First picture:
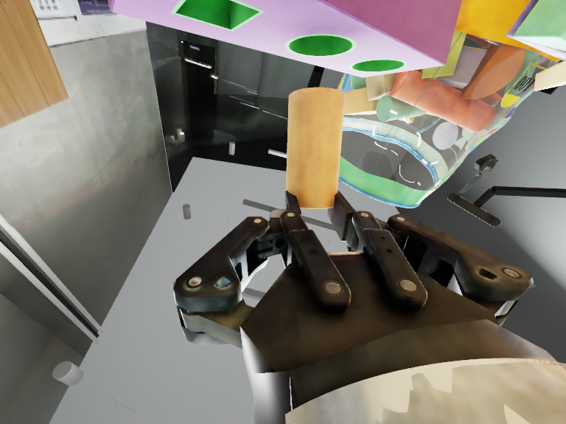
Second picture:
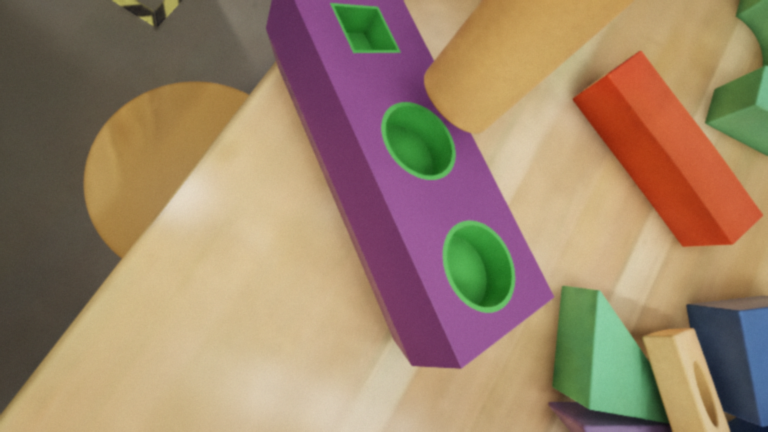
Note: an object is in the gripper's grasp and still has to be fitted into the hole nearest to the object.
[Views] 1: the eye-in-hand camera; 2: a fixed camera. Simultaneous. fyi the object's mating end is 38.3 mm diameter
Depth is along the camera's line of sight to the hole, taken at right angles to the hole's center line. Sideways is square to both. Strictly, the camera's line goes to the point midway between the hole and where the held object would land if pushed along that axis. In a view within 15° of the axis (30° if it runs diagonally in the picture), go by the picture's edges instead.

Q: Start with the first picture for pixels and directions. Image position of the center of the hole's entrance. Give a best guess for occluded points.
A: (320, 47)
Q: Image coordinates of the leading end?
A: (316, 95)
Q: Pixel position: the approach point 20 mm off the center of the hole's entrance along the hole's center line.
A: (317, 82)
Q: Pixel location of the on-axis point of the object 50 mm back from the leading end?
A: (312, 170)
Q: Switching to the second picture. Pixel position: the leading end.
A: (456, 100)
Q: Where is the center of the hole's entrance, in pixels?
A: (420, 139)
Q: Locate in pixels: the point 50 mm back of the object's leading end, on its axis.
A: (551, 2)
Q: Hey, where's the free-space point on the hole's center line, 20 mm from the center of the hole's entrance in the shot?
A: (443, 117)
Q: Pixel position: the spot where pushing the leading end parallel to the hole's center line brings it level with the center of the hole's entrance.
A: (422, 134)
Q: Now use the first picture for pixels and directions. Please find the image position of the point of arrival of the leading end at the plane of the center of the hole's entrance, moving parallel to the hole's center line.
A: (320, 44)
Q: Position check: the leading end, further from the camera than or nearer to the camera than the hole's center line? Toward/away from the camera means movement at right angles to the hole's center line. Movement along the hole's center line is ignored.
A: nearer
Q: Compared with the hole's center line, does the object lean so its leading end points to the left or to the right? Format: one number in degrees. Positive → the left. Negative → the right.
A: 2
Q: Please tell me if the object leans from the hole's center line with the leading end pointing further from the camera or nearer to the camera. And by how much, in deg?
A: further, 8°
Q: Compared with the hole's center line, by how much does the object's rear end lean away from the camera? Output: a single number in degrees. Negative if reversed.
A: -8
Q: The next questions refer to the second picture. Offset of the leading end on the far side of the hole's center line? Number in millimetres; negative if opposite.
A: 3.9
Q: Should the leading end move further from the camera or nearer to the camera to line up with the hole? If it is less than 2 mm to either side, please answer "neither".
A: nearer
